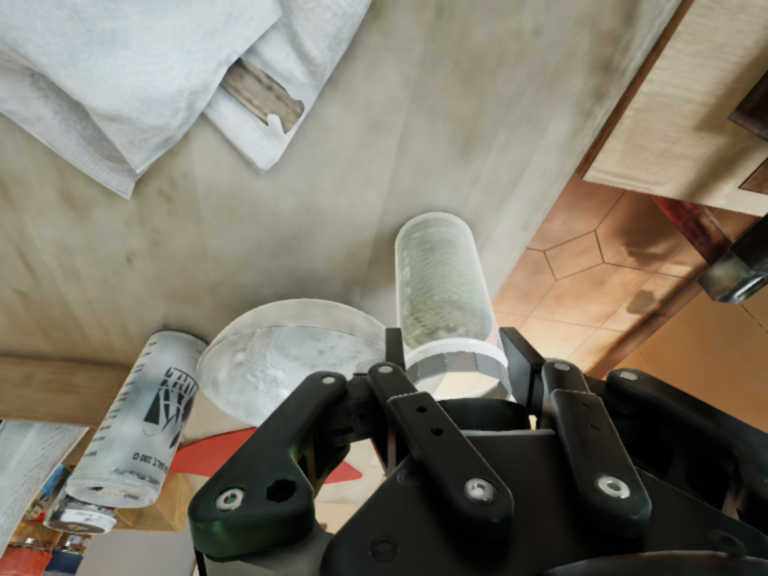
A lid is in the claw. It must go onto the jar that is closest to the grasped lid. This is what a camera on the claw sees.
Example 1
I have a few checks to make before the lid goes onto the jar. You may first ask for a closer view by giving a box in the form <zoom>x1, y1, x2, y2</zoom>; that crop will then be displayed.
<zoom>350, 290, 540, 480</zoom>
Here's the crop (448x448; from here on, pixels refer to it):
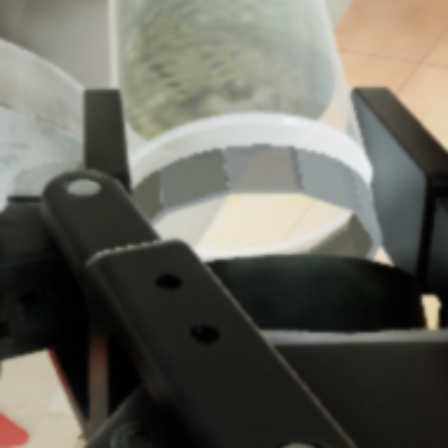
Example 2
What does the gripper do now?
Swing the lid's tail end 12° to the near side, pivoting on its leading end. Then slide it straight on.
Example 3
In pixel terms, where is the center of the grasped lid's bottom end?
[260, 298]
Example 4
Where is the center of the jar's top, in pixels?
[249, 257]
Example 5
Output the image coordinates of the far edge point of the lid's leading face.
[265, 331]
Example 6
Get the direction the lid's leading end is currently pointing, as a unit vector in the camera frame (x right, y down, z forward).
[-0.01, -0.84, 0.55]
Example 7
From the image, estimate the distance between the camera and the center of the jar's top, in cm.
16.0 cm
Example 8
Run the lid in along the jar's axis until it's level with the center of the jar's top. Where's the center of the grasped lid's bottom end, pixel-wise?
[253, 255]
